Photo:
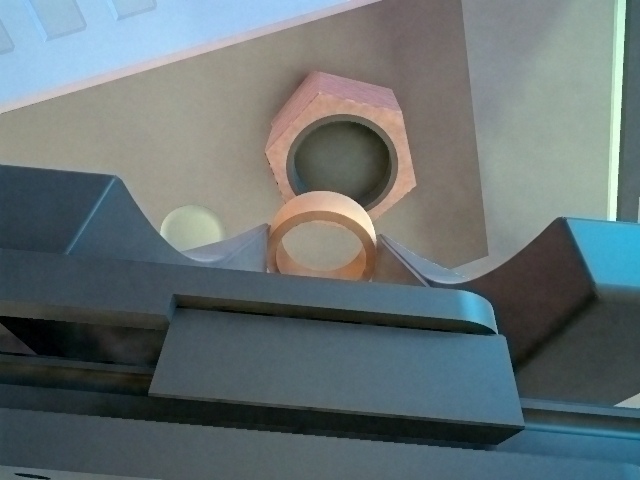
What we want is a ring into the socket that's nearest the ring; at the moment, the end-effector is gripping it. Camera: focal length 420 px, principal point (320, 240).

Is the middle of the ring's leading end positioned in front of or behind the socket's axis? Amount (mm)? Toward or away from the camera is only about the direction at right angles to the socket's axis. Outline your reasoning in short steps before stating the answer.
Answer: Leading end at (322, 237), socket at (341, 169)
Gap along the axis ≈ 27.0 mm
Pushed straight in, it lands at (323, 203)
Its miss has a component of 33.6 px away from the viewer
Scale that way ≈ 2.05 px/mm
Offset = 33.6 / 2.05 = 16.4 mm
Final answer: Behind, 16.4 mm

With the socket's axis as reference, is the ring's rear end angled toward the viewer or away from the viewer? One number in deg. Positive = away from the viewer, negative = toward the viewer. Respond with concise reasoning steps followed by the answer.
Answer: Leading end at (322, 237)
10 mm back along its center line: (321, 251)
If it were straight, that would be at (322, 252)
The difference has a component of 0.9 px toward the viewer
At about 2.16 px/mm, that's 0.9 / 2.16 = 0.4 mm
Its rear end leans asin(0.4 / 10) = 2° that way, so its leading end points away from the viewer
Final answer: -2
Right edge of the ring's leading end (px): (374, 237)
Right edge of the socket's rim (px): (391, 168)
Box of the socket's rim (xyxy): [292, 120, 391, 212]
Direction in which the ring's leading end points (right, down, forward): [0.04, -0.53, 0.85]
